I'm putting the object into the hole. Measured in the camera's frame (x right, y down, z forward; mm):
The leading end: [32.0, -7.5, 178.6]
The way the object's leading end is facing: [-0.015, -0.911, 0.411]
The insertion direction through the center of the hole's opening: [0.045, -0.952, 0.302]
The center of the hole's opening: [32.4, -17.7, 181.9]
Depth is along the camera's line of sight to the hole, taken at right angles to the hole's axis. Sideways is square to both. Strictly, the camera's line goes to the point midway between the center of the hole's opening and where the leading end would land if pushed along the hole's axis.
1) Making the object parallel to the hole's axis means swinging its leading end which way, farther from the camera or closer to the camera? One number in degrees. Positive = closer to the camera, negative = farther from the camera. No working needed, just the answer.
6

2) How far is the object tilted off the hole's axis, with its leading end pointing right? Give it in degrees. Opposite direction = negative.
-5

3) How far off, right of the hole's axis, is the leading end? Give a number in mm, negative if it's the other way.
0.0
